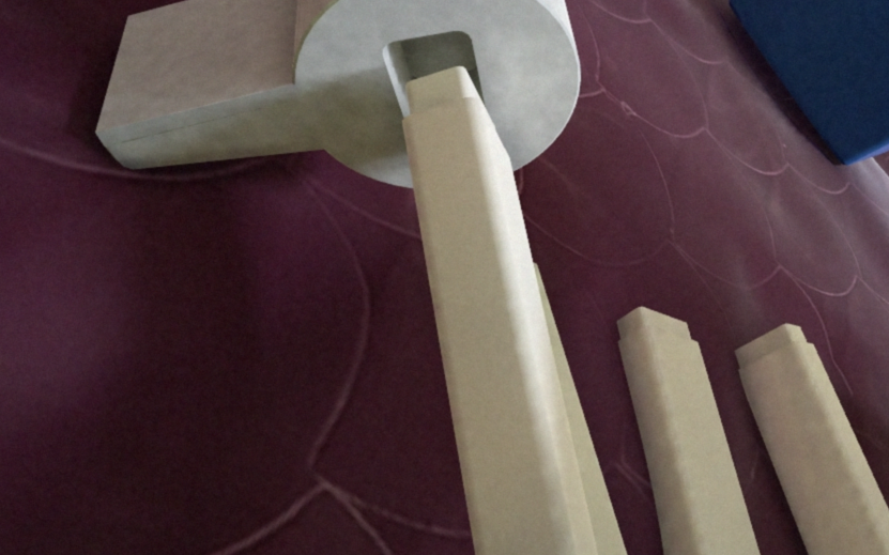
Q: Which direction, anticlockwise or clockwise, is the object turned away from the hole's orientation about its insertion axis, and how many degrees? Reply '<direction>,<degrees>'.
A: anticlockwise,9
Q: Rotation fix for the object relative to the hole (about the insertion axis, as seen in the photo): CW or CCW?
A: CW
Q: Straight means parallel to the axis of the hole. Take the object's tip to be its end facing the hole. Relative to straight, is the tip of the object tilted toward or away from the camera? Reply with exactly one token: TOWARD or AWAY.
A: TOWARD
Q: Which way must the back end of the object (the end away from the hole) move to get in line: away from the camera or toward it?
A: Toward it
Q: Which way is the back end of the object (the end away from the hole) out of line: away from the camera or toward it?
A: Away from the camera
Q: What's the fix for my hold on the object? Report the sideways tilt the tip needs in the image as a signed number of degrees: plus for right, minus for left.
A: 5°
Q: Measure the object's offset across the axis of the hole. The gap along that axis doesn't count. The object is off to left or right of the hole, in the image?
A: Right
